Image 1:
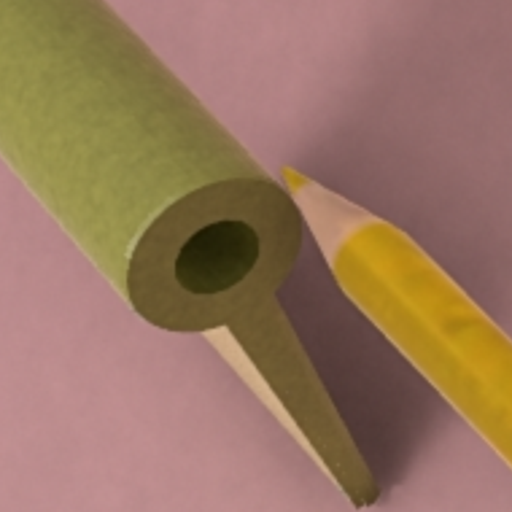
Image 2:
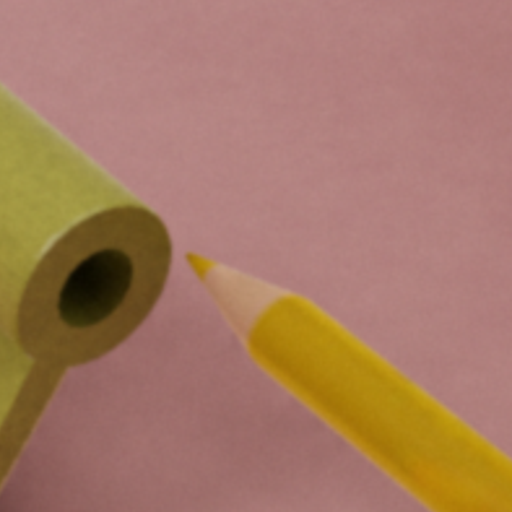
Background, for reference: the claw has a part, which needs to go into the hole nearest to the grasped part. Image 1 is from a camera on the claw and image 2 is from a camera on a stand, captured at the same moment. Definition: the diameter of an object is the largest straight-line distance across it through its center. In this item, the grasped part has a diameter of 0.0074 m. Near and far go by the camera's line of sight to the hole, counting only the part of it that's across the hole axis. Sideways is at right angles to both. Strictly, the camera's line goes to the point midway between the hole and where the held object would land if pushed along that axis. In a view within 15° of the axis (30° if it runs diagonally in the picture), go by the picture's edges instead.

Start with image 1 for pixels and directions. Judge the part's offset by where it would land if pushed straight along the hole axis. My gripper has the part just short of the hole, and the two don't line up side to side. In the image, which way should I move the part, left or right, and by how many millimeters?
Left, 10 mm

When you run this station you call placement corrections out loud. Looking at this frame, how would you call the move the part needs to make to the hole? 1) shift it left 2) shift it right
1

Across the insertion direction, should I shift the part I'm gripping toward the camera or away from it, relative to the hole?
I should shift it away from the camera.

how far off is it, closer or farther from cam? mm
closer, 4 mm

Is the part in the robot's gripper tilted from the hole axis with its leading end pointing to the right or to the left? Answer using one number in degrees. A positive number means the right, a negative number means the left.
0

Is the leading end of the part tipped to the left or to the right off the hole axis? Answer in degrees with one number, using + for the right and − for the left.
0

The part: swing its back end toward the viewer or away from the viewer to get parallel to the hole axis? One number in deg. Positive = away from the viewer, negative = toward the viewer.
1
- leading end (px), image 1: x=284, y=169
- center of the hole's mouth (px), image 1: x=218, y=257
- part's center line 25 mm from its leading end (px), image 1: x=449, y=339
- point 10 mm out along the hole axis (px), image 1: x=279, y=325
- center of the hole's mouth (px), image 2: x=96, y=288
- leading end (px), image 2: x=188, y=255
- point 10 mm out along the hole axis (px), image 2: x=161, y=347
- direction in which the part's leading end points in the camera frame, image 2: [-0.58, -0.56, 0.59]
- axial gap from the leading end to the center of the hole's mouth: 0 mm
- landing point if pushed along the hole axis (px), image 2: x=186, y=253
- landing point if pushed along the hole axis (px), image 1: x=282, y=167

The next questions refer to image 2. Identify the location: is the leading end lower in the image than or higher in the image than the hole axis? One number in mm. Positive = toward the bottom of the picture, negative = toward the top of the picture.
-8

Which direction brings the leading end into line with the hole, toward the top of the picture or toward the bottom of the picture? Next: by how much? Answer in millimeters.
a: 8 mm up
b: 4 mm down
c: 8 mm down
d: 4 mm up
c

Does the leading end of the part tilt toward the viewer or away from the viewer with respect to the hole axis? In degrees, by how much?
0°
